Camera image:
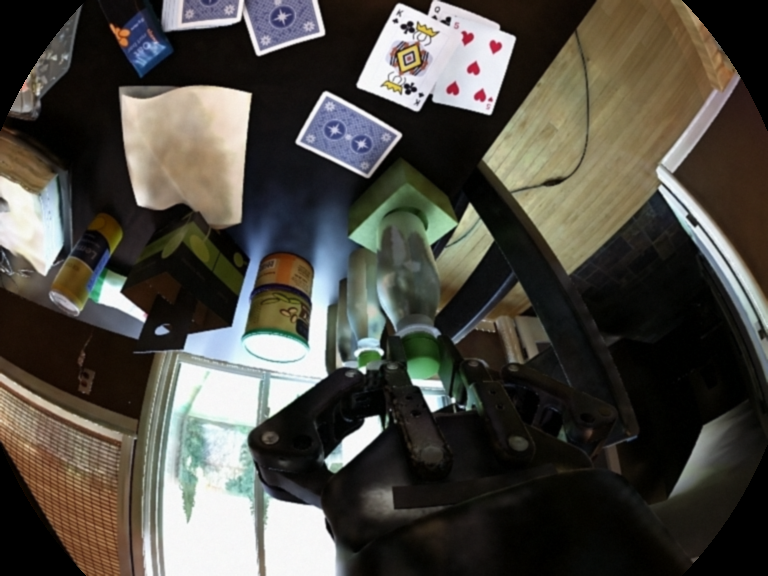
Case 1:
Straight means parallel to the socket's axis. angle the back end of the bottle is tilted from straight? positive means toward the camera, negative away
+14°
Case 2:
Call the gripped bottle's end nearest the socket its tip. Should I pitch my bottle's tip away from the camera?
No.
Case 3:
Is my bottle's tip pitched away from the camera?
Yes.
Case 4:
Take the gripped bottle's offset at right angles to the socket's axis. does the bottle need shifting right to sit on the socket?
yes
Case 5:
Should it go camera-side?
Yes.
